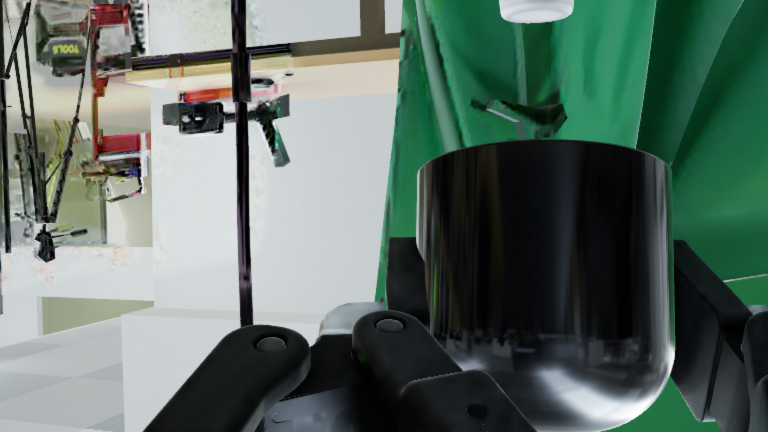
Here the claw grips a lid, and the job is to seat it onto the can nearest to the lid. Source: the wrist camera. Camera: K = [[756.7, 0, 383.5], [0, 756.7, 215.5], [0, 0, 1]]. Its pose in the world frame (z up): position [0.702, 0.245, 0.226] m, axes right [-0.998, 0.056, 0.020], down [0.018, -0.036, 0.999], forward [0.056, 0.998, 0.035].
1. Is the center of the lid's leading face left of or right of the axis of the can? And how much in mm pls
Right, 0.4 mm

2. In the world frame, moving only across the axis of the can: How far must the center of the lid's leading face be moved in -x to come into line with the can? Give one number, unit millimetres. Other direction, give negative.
0.0

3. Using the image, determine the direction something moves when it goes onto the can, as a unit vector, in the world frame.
[0.00, 0.00, -1.00]

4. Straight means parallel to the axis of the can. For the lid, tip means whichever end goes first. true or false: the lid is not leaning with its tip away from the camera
false

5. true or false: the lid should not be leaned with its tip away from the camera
true

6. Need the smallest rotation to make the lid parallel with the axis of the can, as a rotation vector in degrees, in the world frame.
[-15, -3, 0]

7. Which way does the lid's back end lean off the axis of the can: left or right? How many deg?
Left, 1°

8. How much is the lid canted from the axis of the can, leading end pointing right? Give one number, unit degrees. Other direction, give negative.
1

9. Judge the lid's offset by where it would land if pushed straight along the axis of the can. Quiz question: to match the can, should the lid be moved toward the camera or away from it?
Away from it

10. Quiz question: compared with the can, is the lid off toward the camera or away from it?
Toward it

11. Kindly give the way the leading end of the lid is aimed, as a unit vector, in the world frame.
[-0.05, 0.26, -0.96]
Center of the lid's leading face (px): (540, 178)
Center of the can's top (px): (536, 16)
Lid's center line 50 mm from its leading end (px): (540, 416)
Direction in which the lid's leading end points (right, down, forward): [0.05, -0.97, 0.22]
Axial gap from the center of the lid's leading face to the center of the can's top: 35.5 mm
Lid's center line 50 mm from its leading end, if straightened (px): (543, 406)
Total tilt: 15°
